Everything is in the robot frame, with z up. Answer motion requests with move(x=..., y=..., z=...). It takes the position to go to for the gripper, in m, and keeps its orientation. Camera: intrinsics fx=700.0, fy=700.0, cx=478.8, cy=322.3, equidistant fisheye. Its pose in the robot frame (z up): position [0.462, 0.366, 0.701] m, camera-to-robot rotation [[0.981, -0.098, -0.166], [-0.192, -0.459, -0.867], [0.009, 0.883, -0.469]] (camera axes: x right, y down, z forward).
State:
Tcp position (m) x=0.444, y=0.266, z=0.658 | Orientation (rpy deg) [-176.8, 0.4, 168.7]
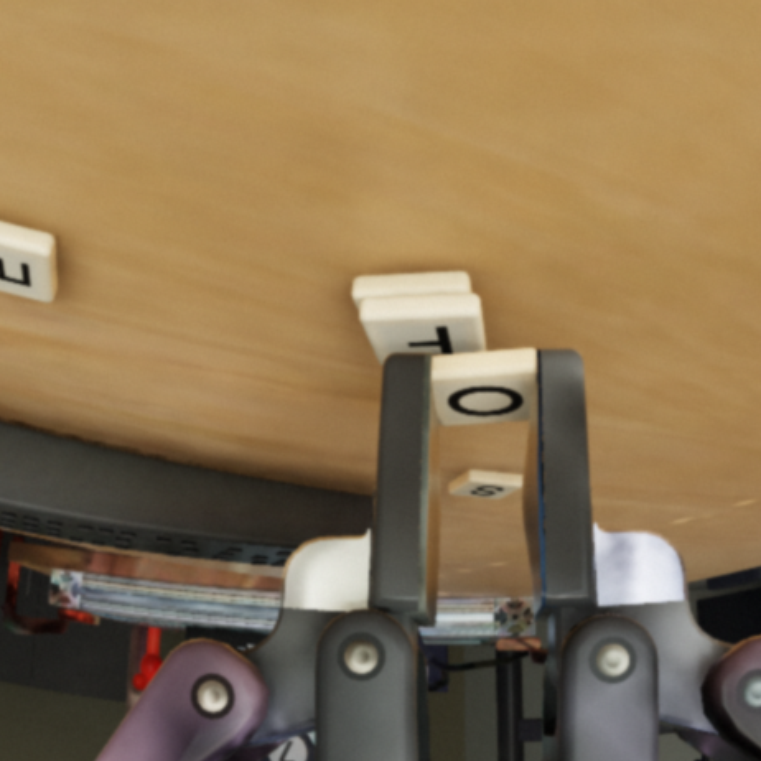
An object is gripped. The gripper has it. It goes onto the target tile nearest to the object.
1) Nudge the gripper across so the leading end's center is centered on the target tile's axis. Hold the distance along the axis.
move(x=0.435, y=0.268, z=0.658)

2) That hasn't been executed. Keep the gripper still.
move(x=0.444, y=0.266, z=0.658)
